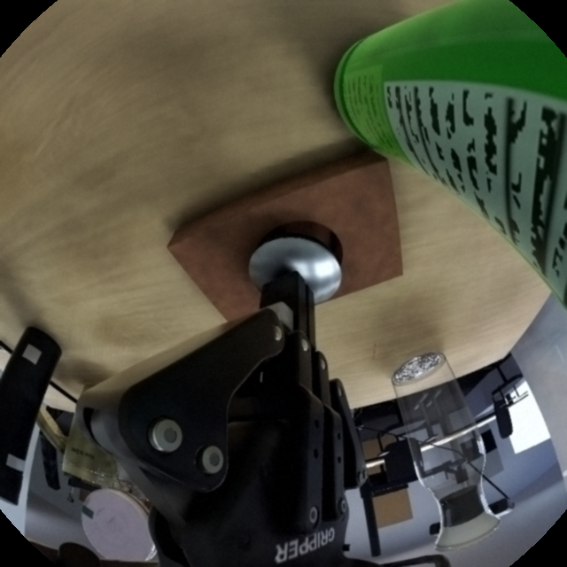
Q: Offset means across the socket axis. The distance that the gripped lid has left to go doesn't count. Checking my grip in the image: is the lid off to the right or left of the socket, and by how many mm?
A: Left, 2.5 mm

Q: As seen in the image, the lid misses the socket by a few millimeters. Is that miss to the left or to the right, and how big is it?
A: To the left, 2.5 mm

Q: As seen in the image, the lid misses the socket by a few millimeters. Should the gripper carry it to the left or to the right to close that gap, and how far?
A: To the right, 2.5 mm

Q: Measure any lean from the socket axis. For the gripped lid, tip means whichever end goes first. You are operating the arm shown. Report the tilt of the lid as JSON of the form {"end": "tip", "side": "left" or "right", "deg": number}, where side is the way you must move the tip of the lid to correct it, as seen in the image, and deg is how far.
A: {"end": "tip", "side": "left", "deg": 14}

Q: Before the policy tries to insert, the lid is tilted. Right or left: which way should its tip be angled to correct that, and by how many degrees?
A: Left, 14 degrees

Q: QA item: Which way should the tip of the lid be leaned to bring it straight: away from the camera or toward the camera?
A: The tip should be leaned 2° away from the camera.

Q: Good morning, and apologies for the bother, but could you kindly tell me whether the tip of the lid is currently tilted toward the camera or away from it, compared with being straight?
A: Toward

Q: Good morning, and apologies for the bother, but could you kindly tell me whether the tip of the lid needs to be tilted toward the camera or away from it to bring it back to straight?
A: Away
